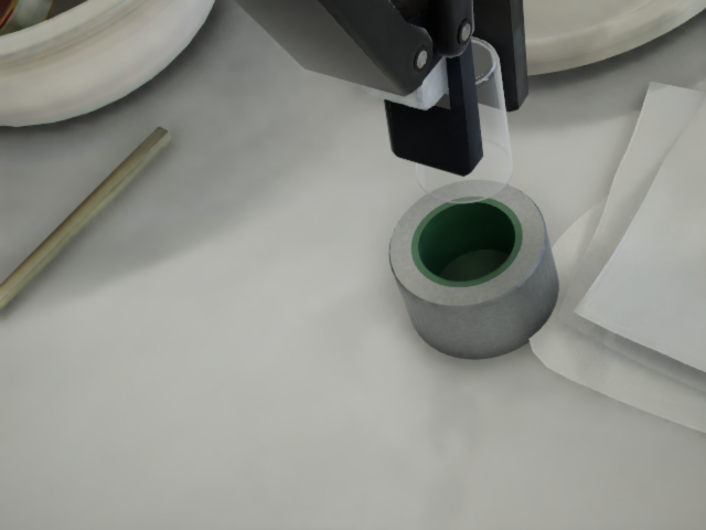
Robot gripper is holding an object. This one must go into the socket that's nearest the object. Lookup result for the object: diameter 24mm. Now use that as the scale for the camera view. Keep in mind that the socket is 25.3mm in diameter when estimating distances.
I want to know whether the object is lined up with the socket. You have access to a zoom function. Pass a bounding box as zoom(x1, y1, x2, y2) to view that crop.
zoom(370, 130, 620, 380)
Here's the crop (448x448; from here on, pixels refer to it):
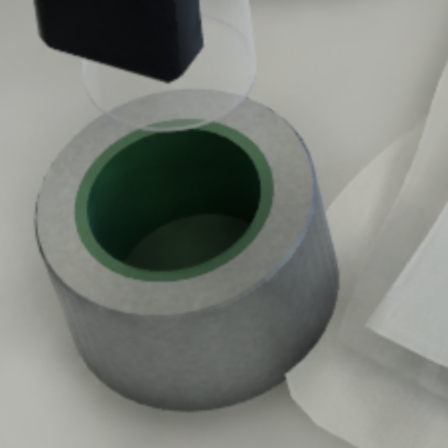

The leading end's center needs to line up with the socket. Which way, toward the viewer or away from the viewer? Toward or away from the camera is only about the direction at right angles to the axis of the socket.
toward

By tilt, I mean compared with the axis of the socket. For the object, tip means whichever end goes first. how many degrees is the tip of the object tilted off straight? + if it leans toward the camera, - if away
+7°

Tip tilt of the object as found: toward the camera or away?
As found, the tip is tilted 7° toward the camera.
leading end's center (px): [170, 72]
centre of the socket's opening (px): [173, 198]
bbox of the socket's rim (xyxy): [86, 129, 260, 270]
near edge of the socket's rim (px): [193, 266]
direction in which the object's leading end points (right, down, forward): [0.12, 0.70, 0.70]
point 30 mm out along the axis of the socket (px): [132, 66]
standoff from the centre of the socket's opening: 22 mm
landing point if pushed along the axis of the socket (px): [198, 166]
